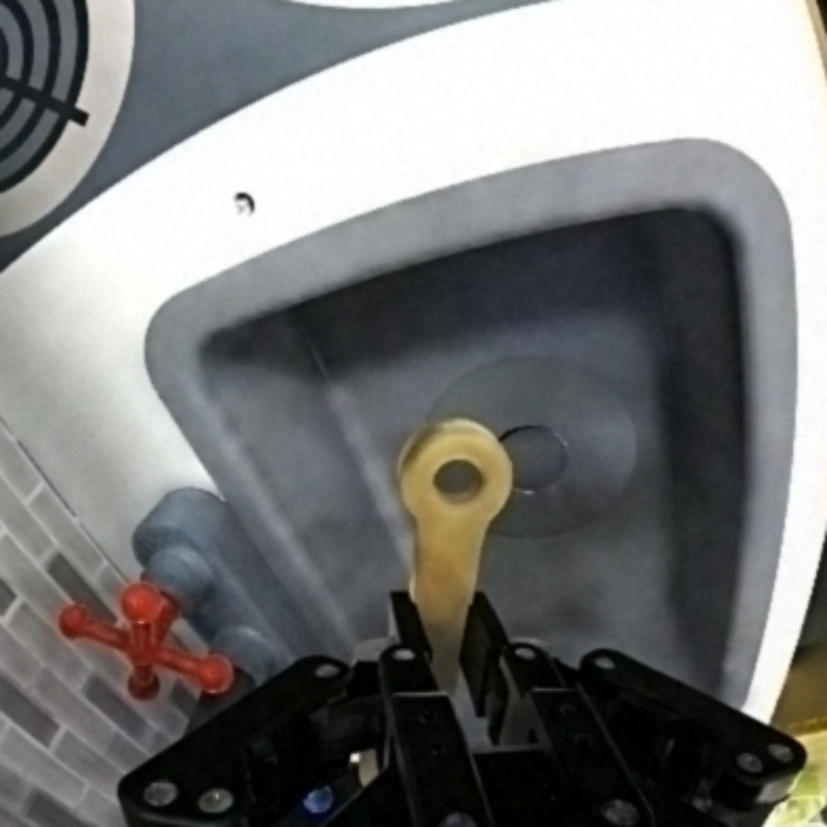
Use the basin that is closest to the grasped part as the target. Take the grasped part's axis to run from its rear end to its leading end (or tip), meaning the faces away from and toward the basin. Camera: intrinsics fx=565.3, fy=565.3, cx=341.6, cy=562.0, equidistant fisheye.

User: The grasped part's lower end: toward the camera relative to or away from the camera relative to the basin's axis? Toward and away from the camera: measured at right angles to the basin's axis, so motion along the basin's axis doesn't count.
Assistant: Away
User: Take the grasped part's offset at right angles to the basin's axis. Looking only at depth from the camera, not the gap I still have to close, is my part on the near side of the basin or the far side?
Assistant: It's on the far side.
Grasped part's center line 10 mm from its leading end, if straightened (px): [431, 683]
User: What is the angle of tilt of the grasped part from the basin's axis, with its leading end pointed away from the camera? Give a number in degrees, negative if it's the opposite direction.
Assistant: 13.4
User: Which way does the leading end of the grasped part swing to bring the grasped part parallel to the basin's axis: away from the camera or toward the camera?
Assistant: Toward
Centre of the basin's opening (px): [528, 576]
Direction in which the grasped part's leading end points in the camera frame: [-0.02, -0.51, 0.86]
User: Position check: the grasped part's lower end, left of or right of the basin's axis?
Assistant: Left
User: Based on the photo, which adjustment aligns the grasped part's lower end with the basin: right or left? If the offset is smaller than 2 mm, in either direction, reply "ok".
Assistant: Right
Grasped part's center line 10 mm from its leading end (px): [439, 679]
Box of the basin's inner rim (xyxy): [172, 192, 737, 741]
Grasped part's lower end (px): [435, 658]
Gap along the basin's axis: 30.2 mm
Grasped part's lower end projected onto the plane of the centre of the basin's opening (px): [444, 591]
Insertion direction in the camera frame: [0.21, -0.70, 0.68]
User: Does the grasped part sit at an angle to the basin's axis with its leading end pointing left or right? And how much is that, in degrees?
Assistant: Left, 15.0°
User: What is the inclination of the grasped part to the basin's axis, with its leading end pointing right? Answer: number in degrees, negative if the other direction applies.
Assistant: -15.0
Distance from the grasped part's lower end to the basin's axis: 31.3 mm
